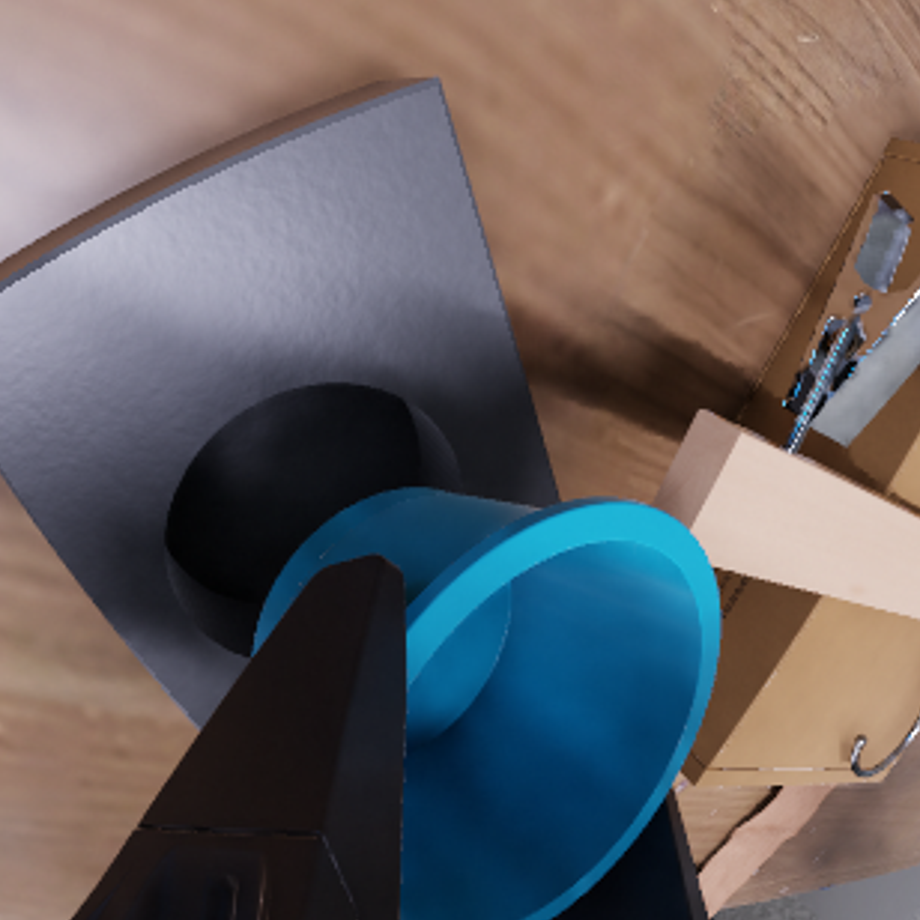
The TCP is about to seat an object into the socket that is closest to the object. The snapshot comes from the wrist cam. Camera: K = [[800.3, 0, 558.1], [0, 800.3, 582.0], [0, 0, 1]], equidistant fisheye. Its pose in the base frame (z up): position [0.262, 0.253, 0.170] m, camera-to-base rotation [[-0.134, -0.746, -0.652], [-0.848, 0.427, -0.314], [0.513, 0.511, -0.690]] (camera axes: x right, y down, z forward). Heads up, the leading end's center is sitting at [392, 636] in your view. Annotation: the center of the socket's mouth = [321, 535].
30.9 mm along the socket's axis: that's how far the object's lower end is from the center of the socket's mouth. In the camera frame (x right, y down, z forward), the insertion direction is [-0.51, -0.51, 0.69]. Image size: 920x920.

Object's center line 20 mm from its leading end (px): [460, 688]
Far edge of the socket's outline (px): [384, 635]
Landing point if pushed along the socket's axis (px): [338, 551]
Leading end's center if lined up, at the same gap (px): [372, 619]
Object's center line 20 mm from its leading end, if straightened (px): [438, 706]
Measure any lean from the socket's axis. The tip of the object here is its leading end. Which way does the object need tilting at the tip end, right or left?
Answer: Right
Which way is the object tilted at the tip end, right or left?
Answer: Left
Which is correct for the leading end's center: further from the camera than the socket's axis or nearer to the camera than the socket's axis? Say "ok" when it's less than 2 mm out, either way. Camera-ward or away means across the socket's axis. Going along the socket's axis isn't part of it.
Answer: Further
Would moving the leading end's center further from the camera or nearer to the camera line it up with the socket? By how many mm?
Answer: 5.8 mm nearer
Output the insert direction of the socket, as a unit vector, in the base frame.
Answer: [0.00, 0.00, -1.00]
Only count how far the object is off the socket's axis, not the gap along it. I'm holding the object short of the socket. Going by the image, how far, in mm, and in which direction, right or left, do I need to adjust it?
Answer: 1.3 mm, left
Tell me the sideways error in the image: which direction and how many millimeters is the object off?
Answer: Right, 1.3 mm
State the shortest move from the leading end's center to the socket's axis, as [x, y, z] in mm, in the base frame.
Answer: [5.5, 2.1, 0.0]
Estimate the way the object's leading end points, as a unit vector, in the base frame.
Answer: [-0.05, 0.22, -0.97]
